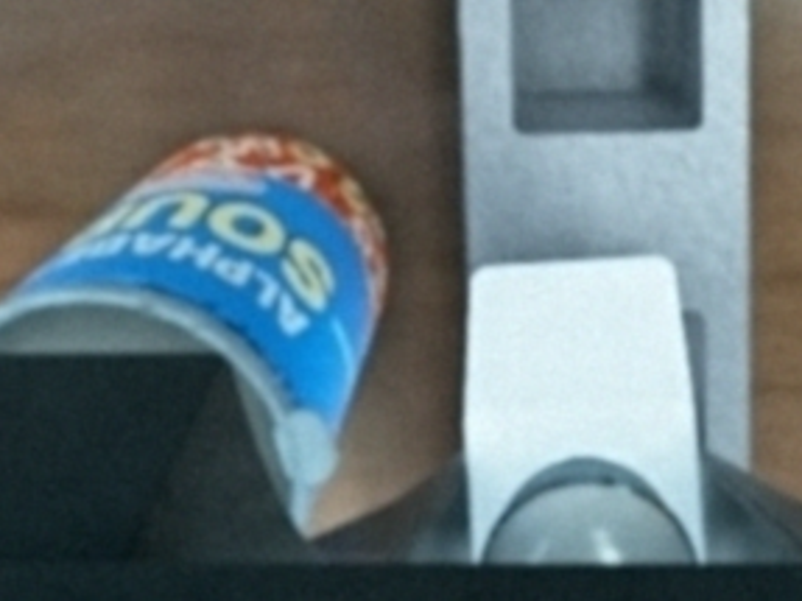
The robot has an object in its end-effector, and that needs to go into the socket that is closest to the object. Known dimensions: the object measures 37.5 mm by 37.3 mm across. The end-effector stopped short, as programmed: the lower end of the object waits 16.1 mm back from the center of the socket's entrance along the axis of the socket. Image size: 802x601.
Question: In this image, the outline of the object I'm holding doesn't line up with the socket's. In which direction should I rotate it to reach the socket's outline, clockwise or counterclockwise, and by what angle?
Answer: Clockwise, 3°.

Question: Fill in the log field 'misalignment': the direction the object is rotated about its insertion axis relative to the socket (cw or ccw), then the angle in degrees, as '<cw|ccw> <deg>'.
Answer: ccw 3

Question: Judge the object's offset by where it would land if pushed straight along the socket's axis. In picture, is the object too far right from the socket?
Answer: No

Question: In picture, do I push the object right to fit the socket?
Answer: Yes

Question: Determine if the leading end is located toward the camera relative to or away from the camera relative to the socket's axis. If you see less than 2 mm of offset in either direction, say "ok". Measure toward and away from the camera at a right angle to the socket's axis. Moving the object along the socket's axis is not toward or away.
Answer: toward

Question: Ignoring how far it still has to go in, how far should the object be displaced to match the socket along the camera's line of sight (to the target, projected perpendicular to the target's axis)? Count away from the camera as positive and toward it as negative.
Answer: +19 mm

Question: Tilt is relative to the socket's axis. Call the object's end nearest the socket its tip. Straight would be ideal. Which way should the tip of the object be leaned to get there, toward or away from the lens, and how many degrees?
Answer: Toward the lens, 8°

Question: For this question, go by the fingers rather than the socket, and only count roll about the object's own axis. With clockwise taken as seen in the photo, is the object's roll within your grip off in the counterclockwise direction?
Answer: Yes

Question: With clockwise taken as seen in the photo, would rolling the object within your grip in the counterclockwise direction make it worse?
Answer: Yes
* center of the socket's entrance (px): (612, 399)
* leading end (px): (577, 360)
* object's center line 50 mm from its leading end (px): (585, 513)
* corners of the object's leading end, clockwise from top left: (473, 266), (669, 255), (683, 454), (486, 465)
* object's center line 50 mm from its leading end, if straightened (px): (590, 561)
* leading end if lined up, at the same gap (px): (618, 450)
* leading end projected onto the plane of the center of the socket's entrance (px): (575, 317)
